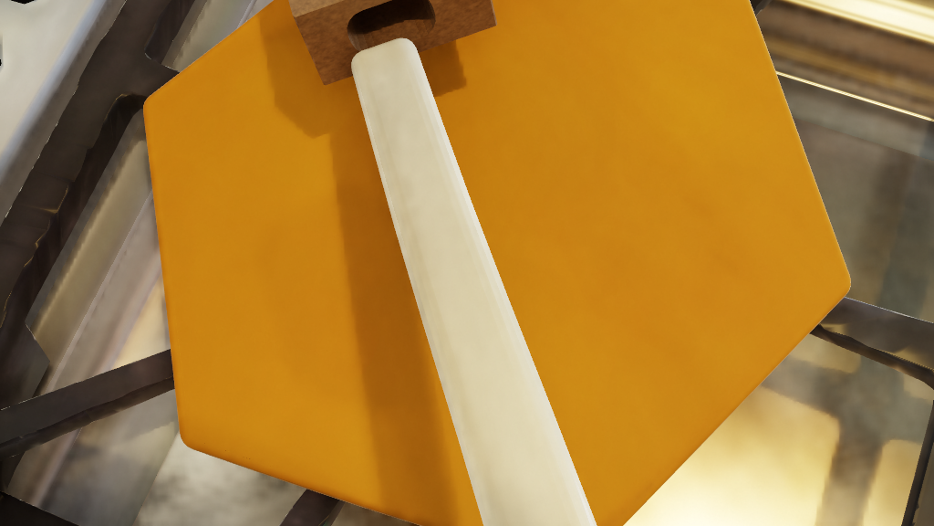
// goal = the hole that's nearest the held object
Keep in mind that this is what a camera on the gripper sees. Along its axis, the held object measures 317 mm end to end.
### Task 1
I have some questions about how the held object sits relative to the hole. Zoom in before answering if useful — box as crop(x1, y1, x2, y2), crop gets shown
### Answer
crop(180, 0, 470, 290)
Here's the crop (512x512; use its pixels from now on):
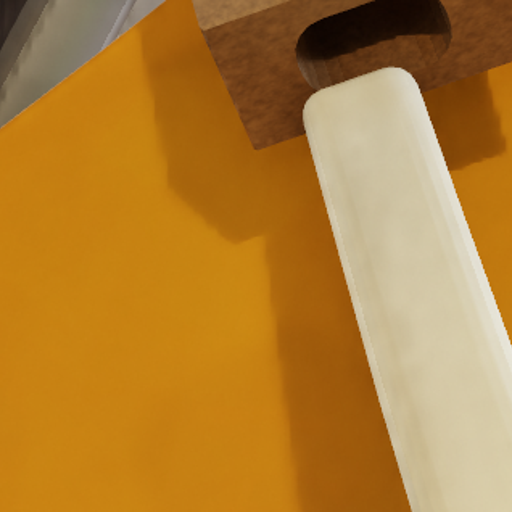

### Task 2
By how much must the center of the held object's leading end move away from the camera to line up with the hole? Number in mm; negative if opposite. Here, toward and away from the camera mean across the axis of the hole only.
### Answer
-2

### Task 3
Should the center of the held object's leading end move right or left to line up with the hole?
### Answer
right

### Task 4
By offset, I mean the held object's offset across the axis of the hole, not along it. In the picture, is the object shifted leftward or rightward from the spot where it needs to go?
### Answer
It's shifted leftward.

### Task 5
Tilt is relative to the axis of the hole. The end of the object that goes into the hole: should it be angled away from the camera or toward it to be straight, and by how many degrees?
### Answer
Toward the camera, 10°

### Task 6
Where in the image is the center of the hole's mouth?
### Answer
[374, 43]

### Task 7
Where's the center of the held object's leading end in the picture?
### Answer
[357, 94]

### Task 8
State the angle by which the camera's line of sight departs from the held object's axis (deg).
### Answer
34

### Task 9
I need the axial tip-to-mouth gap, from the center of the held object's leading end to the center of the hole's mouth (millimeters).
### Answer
5

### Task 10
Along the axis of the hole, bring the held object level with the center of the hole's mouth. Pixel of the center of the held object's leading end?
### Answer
[347, 65]

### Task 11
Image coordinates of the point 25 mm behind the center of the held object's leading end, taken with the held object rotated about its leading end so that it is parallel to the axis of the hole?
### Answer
[405, 237]
